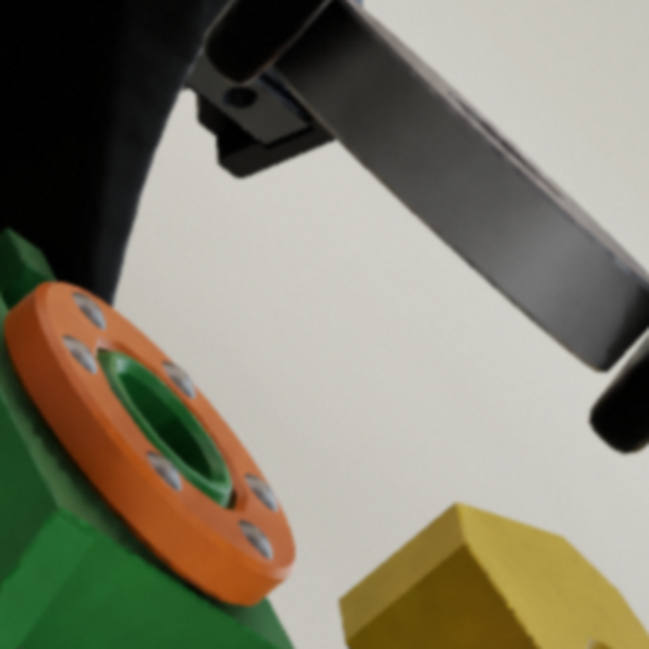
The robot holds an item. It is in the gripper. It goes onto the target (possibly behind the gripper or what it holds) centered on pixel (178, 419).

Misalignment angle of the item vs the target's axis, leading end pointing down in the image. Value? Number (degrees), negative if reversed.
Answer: 7
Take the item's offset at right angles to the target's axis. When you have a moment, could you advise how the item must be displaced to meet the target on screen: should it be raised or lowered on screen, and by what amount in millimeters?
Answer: Raised, 1.6 mm
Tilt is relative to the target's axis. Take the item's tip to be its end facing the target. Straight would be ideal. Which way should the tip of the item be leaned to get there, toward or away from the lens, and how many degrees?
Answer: Away from the lens, 8°
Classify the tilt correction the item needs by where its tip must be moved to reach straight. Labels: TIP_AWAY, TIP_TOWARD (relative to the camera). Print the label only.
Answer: TIP_AWAY
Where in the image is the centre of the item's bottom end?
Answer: x=436, y=220
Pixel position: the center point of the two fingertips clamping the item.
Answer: x=453, y=199
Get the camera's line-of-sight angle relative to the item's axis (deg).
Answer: 87
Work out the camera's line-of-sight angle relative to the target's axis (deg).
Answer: 76
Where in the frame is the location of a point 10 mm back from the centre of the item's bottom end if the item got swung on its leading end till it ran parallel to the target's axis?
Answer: x=509, y=158
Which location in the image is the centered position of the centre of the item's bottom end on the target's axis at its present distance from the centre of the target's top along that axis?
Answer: x=428, y=206
